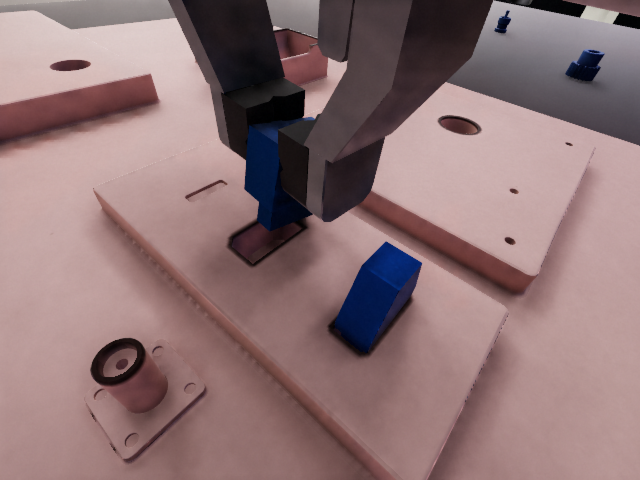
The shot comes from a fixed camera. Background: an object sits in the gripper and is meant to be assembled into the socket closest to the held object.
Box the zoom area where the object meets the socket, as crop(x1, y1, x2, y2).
crop(210, 90, 400, 280)
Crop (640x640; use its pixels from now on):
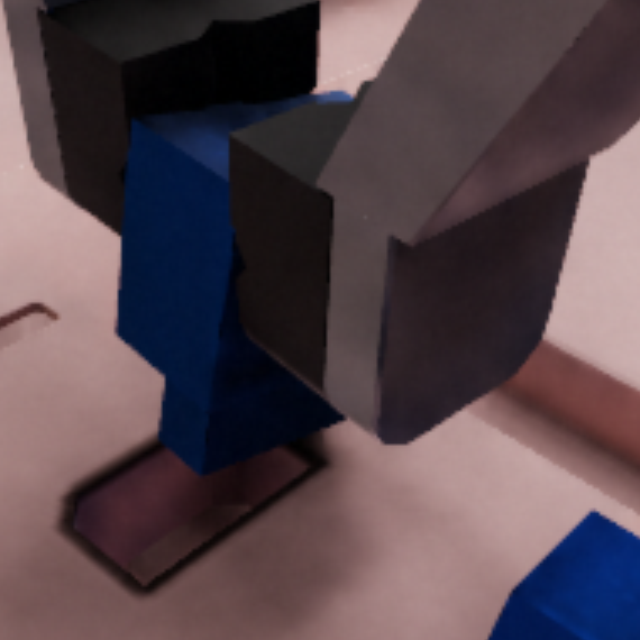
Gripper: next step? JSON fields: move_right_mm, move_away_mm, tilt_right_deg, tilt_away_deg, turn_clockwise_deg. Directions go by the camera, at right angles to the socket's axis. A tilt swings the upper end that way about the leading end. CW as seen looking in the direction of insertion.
{"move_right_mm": -5.1, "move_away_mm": -4.2, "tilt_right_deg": -9, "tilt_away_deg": -5, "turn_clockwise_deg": -5}
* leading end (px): (247, 422)
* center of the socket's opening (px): (189, 484)
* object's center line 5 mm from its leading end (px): (257, 374)
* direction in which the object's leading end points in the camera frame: [-0.22, 0.76, 0.61]
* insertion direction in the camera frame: [-0.08, 0.70, 0.71]
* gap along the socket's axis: 3.2 mm
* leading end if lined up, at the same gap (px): (187, 457)
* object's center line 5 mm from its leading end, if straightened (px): (247, 377)
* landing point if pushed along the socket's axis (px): (247, 450)
